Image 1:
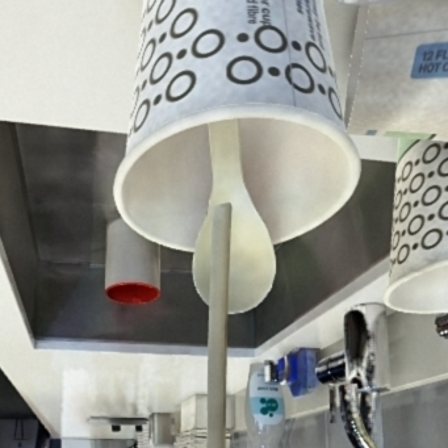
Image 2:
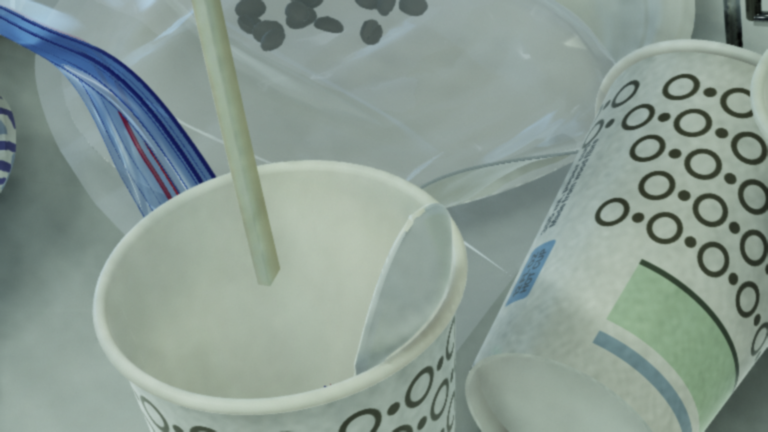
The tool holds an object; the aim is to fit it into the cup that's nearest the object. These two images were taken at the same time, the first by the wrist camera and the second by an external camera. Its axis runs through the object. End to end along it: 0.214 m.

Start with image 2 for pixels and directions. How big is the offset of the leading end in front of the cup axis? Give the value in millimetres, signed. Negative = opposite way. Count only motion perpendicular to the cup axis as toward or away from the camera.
2.6

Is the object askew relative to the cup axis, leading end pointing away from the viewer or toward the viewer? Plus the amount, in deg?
1 degree away

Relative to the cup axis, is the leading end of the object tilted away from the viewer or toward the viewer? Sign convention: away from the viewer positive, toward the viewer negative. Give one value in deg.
1
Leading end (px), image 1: [222, 206]
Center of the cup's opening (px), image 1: [231, 199]
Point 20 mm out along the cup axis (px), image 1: [232, 249]
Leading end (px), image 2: [268, 276]
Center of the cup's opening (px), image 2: [277, 275]
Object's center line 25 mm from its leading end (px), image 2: [251, 193]
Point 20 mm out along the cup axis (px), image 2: [264, 208]
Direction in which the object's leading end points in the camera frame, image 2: [0.12, 0.76, 0.63]
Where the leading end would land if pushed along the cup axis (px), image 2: [270, 283]
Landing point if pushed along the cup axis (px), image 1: [222, 200]
